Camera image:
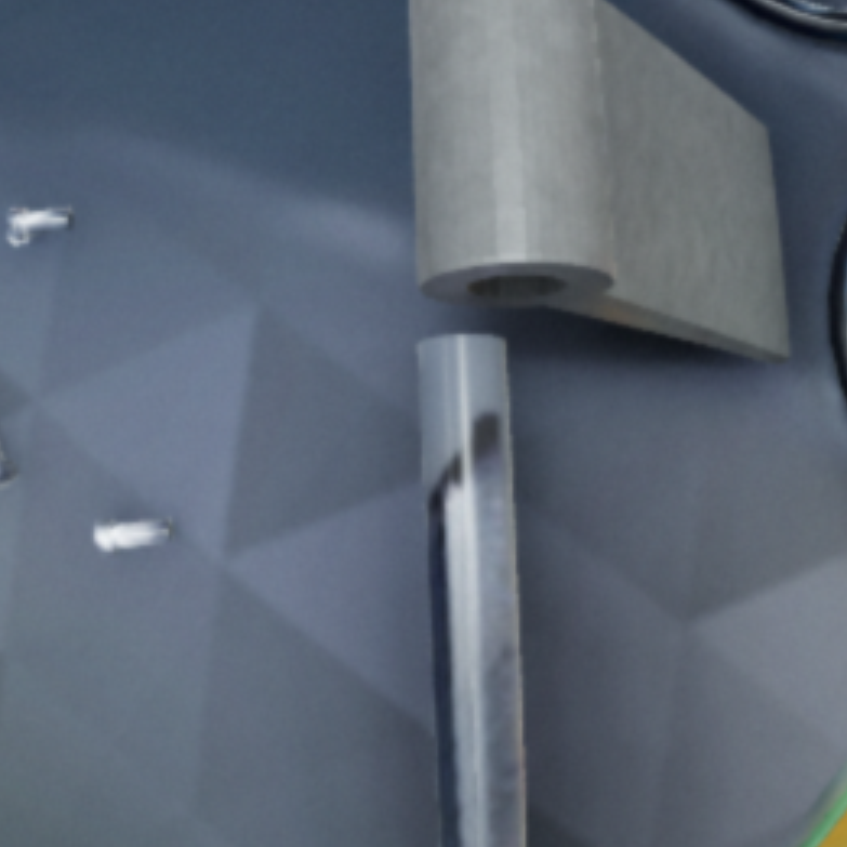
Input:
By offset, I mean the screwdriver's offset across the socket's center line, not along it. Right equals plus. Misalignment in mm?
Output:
-4.6 mm
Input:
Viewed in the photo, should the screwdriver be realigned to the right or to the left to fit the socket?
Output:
Right
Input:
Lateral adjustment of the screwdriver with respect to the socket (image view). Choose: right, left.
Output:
Right
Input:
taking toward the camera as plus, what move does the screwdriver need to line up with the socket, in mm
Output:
+3.8 mm
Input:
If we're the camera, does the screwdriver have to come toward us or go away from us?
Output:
toward us
